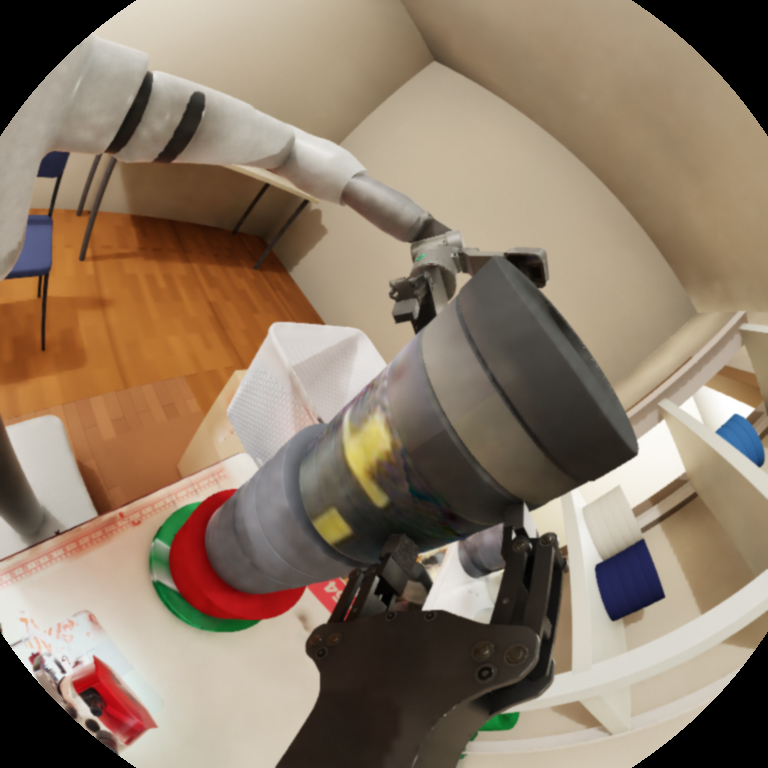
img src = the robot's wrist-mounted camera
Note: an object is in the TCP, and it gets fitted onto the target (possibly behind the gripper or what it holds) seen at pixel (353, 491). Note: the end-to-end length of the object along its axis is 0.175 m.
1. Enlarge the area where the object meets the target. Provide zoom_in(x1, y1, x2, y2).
zoom_in(190, 250, 610, 670)
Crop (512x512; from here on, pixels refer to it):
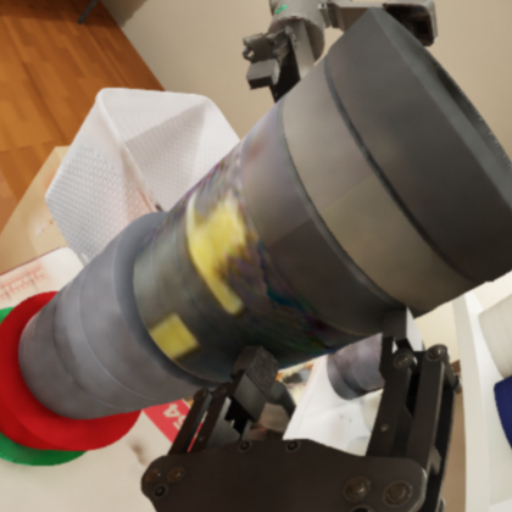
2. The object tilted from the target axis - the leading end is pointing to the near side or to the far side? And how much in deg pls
Far side, 10°
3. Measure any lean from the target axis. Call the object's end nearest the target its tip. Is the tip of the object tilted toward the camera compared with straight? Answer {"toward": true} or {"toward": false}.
{"toward": false}
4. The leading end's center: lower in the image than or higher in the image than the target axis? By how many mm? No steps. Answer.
Lower, 5.6 mm
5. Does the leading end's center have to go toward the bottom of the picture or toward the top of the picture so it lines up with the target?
Up
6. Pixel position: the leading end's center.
(217, 293)
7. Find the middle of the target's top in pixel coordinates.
(199, 293)
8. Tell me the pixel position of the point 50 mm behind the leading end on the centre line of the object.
(269, 261)
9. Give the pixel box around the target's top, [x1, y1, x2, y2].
[113, 211, 265, 388]
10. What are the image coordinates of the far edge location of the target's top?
(246, 266)
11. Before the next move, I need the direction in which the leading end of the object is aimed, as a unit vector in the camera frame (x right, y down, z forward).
[-0.58, 0.56, 0.59]
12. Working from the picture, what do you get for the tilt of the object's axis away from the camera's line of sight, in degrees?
40°
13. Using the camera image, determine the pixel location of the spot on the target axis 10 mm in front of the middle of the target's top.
(209, 288)
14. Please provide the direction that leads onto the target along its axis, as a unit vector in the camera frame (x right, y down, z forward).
[-0.69, 0.57, 0.44]
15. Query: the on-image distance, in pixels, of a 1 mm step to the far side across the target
1.0
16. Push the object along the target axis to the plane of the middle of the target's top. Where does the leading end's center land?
(201, 302)
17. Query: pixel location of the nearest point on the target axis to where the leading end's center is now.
(214, 284)
